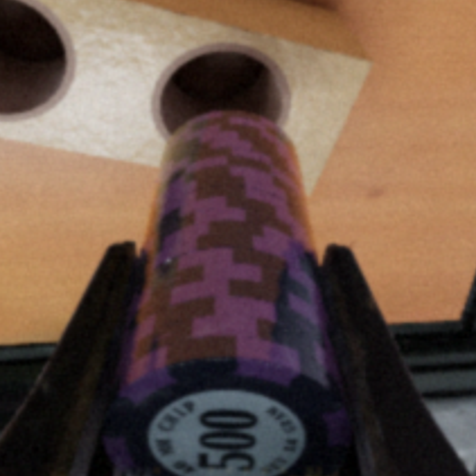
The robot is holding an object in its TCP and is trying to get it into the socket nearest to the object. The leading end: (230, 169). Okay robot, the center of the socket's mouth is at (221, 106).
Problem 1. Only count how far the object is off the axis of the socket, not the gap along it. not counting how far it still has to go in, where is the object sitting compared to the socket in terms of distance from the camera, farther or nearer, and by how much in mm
nearer, 1.9 mm

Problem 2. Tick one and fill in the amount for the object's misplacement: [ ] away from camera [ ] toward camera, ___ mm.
Toward camera, 1.9 mm

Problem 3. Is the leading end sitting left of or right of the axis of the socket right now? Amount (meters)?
left, 0.0002 m

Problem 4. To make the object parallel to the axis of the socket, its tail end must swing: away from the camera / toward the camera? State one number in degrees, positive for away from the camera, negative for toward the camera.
2

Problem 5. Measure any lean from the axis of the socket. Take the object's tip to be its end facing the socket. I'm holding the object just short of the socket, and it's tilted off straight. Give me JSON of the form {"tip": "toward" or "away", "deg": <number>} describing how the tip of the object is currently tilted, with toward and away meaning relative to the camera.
{"tip": "away", "deg": 2}

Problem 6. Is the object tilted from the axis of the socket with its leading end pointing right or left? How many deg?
right, 5°

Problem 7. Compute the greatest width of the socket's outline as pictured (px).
123 px

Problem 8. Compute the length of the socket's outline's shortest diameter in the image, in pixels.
104 px

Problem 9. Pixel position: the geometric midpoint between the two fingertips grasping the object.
(229, 257)

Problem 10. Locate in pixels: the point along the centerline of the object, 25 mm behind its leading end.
(229, 235)

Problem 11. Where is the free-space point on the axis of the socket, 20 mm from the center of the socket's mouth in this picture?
(226, 139)

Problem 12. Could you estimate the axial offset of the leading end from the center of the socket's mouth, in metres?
0.0369 m

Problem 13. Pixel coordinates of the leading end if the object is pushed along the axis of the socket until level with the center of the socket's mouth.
(220, 101)

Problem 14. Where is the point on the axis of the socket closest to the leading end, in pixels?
(231, 174)
